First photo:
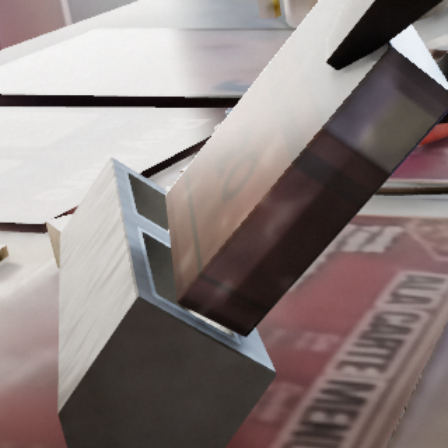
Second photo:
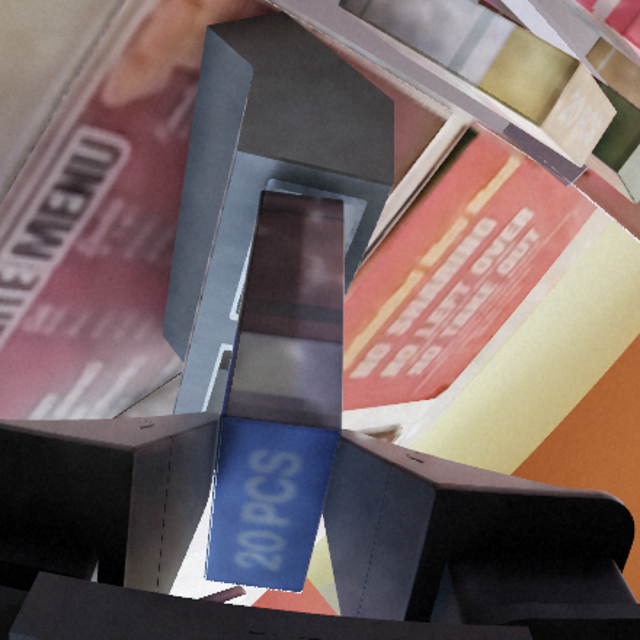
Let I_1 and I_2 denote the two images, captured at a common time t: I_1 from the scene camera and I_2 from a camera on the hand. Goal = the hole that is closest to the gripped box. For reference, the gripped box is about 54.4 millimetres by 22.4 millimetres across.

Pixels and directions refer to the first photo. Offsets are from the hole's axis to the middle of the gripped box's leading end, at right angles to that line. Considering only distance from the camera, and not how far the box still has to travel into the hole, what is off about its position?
It is too close to the camera
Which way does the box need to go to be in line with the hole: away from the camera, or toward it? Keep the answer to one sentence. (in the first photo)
It needs to go away from the camera.
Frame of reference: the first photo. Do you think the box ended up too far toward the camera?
Yes
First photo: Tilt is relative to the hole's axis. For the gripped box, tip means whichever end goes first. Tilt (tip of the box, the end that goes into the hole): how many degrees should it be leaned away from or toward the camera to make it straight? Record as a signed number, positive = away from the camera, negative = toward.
-14°
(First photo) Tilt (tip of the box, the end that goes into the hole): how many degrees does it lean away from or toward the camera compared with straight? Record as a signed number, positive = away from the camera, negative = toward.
14°
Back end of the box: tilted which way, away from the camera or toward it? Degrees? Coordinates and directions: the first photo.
Toward the camera, 14°
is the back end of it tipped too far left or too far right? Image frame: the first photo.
right
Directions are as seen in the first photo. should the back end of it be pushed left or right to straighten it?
left
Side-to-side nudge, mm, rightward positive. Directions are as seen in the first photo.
-1 mm
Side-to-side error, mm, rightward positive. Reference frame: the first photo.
1 mm
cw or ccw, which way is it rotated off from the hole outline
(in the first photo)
ccw
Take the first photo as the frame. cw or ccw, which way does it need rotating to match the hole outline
cw
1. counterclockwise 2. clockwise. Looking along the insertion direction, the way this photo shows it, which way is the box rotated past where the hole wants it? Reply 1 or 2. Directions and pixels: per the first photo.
1
